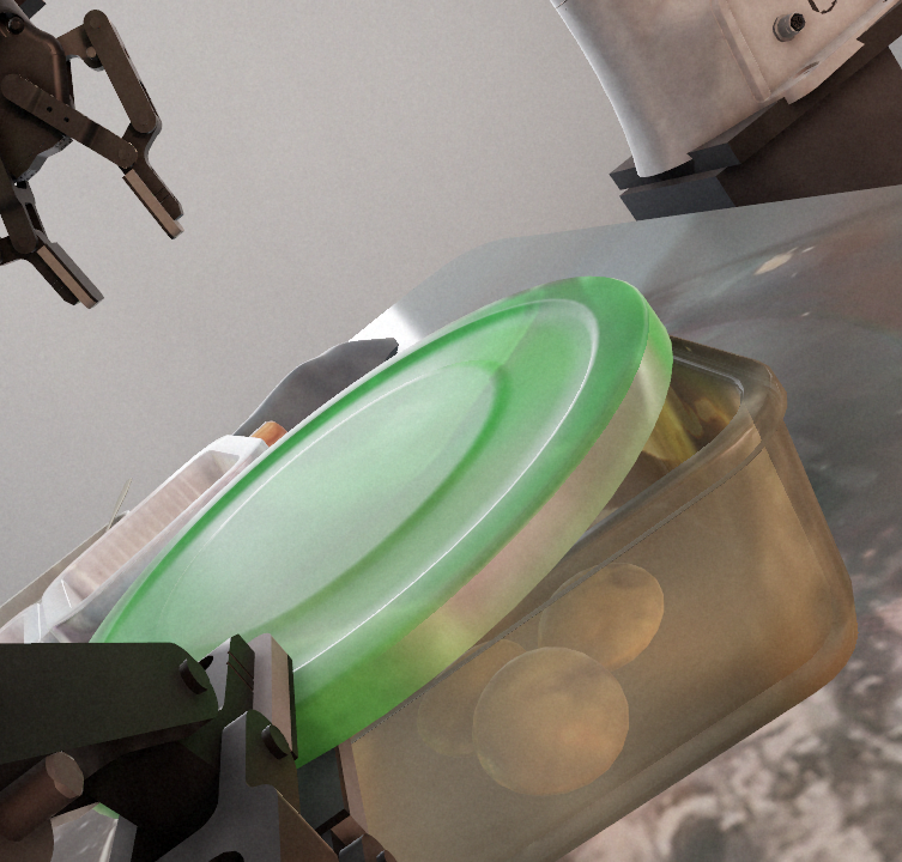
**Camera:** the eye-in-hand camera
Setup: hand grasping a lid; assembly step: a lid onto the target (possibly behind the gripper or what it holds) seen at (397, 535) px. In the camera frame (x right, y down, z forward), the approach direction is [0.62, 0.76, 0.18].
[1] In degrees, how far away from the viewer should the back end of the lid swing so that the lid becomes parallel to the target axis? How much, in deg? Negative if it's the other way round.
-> 0
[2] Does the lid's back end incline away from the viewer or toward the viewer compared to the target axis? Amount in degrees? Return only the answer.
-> 0°
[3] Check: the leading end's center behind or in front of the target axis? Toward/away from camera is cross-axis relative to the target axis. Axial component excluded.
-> behind
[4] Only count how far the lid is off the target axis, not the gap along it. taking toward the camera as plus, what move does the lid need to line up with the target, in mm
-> +9.7 mm
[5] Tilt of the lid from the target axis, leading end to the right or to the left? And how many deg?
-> 0°
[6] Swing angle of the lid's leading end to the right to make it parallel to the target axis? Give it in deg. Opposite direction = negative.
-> 0
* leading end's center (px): [342, 522]
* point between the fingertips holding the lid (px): [265, 720]
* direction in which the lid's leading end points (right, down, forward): [0.62, 0.76, 0.19]
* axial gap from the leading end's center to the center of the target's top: 9.7 mm
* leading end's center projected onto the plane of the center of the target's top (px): [363, 547]
